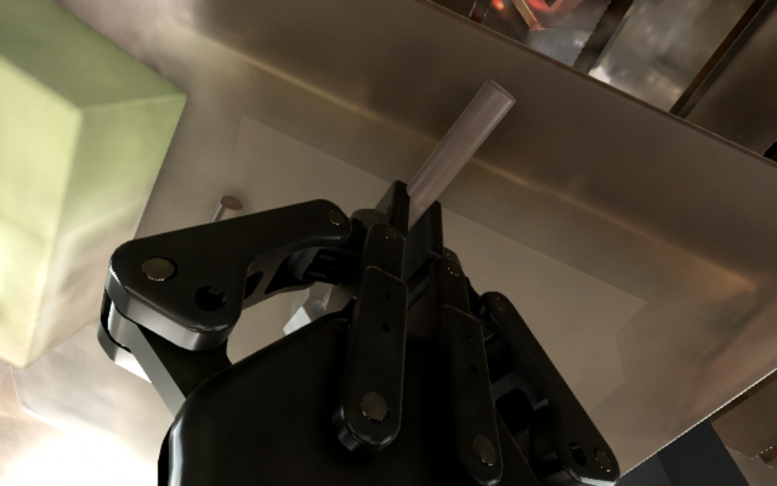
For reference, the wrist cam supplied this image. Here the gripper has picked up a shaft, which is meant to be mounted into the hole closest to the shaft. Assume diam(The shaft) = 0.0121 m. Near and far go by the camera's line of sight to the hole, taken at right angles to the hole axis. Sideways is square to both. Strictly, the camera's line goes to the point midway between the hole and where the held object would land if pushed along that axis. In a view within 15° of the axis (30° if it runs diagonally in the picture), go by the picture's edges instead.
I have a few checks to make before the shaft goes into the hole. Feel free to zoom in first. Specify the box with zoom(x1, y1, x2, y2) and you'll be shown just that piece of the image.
zoom(260, 240, 390, 370)
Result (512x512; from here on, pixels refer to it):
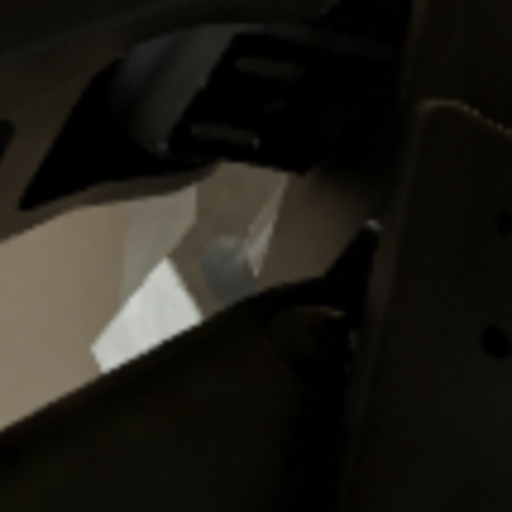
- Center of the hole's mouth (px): (244,276)
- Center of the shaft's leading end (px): (285,259)
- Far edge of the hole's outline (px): (266,251)
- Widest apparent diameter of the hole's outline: 96 px
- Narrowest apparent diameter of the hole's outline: 68 px
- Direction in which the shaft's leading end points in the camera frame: [-0.54, 0.67, 0.51]
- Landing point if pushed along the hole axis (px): (257,290)

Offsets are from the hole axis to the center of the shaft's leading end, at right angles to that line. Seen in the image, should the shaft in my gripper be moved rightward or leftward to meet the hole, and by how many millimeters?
Leftward, 2.5 mm

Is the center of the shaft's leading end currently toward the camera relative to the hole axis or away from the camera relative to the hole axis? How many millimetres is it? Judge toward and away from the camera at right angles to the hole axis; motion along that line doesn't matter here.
Toward, 0.3 mm
